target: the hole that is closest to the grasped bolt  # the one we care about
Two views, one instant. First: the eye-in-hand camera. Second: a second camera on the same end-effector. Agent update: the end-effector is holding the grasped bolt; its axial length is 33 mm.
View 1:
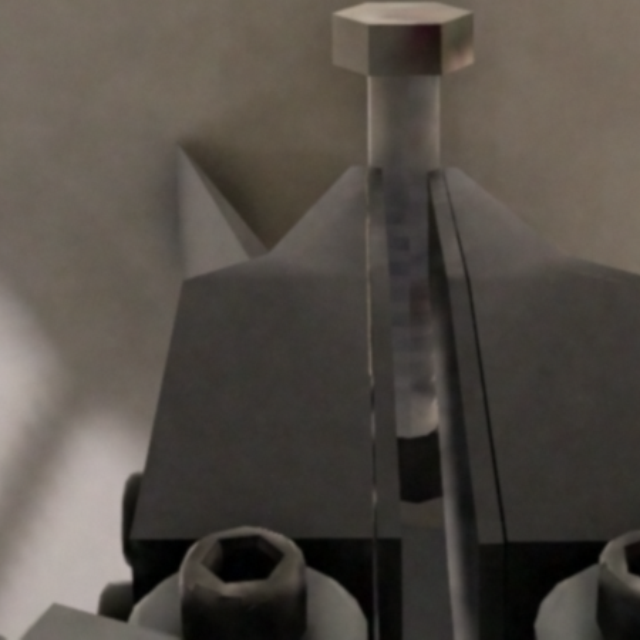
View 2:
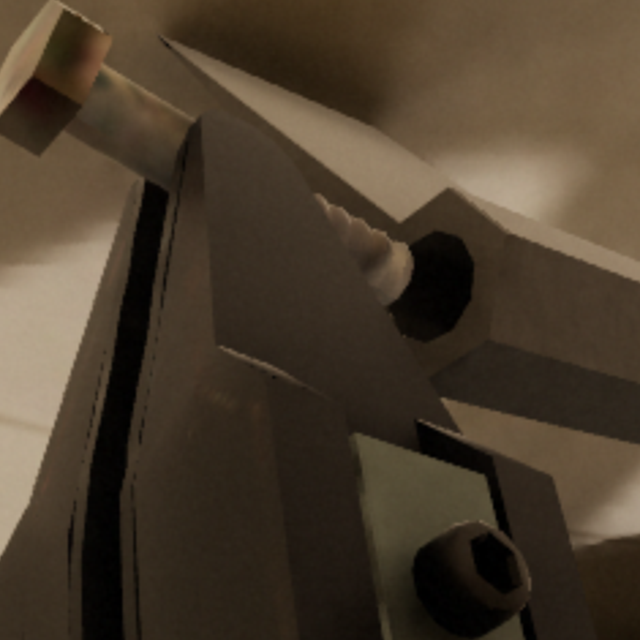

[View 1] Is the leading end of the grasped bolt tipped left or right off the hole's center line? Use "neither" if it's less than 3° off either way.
neither
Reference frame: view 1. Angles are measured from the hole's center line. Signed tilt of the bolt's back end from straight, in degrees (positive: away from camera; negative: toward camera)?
+15°
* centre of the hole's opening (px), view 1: x=409, y=463
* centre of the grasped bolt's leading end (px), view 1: x=406, y=425
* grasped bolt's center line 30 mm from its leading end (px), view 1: x=403, y=56
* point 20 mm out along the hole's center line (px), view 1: x=412, y=252
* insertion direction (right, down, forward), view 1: [0.01, 0.93, 0.37]
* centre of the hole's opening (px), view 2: x=430, y=286
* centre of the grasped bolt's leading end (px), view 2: x=393, y=278
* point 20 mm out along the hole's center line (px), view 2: x=233, y=218
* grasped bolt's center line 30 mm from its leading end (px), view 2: x=62, y=86
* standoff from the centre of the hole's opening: 4.0 mm
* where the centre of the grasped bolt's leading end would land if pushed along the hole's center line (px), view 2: x=428, y=290
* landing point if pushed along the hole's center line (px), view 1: x=405, y=465
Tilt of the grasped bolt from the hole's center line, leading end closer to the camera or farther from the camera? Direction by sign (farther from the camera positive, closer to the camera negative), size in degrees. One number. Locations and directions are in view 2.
-12
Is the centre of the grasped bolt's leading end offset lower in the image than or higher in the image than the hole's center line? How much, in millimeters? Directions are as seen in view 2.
lower, 0.4 mm
